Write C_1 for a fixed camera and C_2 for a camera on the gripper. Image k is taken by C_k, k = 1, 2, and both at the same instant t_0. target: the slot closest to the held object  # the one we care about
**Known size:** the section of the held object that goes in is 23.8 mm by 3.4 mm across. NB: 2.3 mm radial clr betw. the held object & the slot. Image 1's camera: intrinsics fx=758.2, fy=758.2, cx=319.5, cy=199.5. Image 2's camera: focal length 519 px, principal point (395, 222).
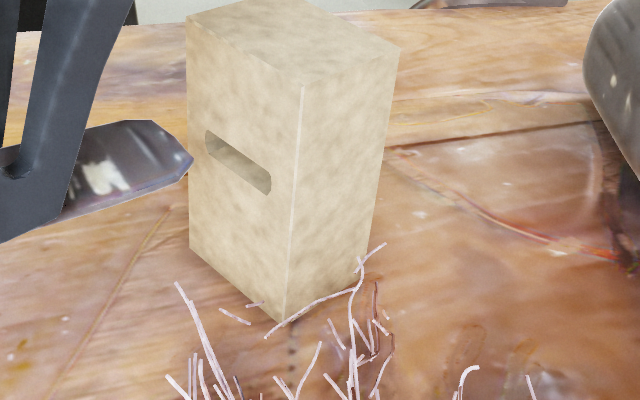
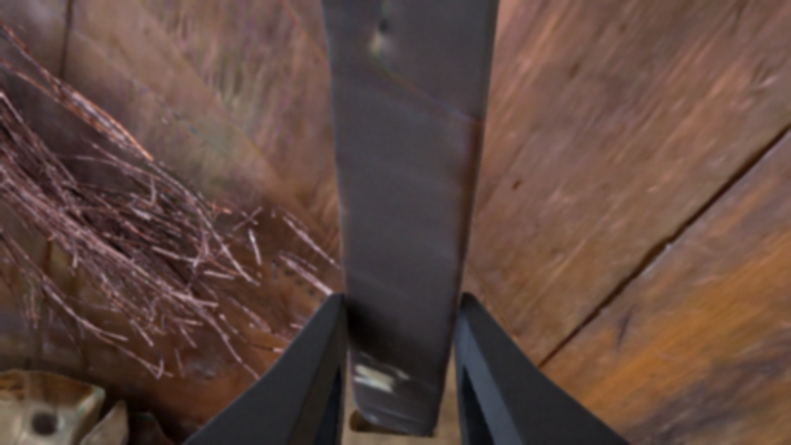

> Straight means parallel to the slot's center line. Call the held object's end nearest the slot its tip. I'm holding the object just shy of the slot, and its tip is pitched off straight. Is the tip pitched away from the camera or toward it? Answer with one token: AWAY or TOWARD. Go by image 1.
AWAY

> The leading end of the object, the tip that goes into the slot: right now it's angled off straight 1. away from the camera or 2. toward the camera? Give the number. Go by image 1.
1

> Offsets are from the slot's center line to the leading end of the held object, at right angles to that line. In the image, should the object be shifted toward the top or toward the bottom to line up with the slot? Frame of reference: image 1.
Toward the bottom

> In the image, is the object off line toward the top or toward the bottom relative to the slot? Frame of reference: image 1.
Toward the top

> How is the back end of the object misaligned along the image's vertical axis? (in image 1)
Tilted up

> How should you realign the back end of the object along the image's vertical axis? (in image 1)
Tilt it down

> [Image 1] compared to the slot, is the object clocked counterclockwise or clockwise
clockwise

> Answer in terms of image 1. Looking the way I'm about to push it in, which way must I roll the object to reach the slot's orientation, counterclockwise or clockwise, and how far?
Counterclockwise, 13°.

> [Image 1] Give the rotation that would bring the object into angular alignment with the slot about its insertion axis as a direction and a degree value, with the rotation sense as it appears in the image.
anticlockwise 13 deg

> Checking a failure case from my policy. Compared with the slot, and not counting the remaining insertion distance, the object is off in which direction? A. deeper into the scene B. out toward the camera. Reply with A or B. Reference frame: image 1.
B

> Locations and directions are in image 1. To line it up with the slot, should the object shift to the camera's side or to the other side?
the other side

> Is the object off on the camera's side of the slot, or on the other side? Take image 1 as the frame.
the camera's side
